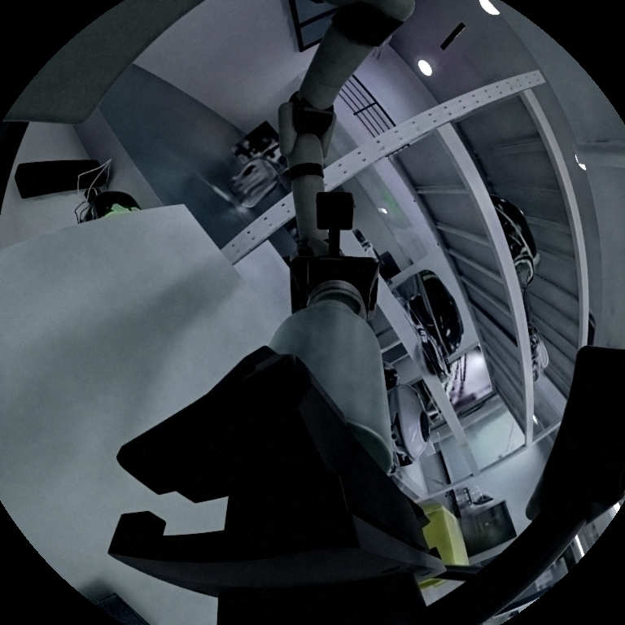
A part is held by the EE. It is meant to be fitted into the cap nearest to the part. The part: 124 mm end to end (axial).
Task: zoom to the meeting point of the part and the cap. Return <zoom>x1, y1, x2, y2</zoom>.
<zoom>280, 260, 410, 390</zoom>
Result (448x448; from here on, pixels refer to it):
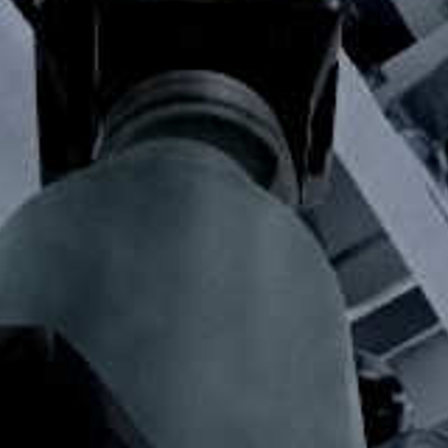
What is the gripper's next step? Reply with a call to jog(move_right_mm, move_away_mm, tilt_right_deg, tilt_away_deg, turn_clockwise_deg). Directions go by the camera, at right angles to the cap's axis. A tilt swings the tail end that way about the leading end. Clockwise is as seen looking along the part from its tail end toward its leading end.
jog(4.2, -1.7, 4, -2, 0)
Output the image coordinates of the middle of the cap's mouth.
(192, 205)
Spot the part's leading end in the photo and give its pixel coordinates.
(174, 221)
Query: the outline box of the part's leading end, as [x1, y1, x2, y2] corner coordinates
[86, 138, 264, 296]
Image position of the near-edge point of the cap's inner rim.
(192, 110)
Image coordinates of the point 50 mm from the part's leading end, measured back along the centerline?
(153, 350)
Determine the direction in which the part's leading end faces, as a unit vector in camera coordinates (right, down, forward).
[0.14, -0.44, 0.89]
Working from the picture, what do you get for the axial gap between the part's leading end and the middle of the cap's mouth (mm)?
5 mm
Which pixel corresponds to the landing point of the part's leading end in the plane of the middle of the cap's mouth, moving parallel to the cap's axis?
(174, 211)
